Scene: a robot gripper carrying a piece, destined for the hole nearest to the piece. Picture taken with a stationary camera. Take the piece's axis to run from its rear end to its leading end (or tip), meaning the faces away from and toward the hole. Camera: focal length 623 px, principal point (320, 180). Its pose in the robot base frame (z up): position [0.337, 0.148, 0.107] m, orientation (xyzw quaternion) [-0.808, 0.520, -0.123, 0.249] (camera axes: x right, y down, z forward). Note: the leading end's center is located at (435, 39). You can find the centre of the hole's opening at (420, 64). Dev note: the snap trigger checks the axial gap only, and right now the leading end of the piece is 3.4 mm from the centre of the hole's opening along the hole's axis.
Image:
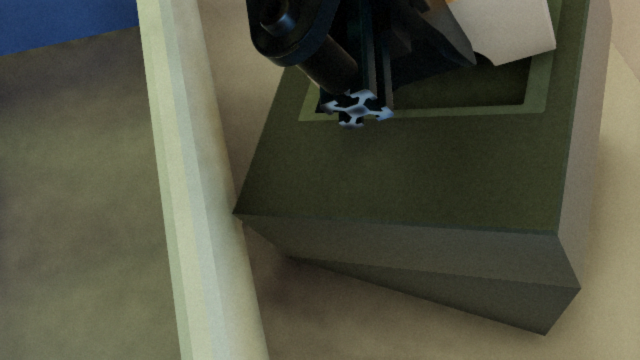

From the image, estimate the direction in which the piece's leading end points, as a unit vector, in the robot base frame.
[0.28, -0.32, -0.91]
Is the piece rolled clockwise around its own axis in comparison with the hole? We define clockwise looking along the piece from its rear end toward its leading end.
no
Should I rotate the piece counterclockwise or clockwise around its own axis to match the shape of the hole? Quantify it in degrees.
clockwise, 15.7 degrees
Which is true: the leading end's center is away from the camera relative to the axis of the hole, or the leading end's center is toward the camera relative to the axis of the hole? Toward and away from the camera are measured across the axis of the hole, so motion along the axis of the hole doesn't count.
away
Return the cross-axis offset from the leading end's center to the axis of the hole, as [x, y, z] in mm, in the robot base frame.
[-6.0, 3.1, -2.4]
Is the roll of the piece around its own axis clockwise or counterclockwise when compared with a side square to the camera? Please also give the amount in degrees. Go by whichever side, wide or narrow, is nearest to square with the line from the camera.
clockwise, 17.5 degrees
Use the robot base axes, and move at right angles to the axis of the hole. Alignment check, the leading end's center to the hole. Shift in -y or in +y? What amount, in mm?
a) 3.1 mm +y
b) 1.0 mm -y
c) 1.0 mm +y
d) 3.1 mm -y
a
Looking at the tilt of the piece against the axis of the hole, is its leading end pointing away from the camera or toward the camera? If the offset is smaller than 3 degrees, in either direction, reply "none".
away
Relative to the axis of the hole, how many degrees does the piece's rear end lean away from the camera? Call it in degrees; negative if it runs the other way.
-6.6
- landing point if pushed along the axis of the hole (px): (439, 46)
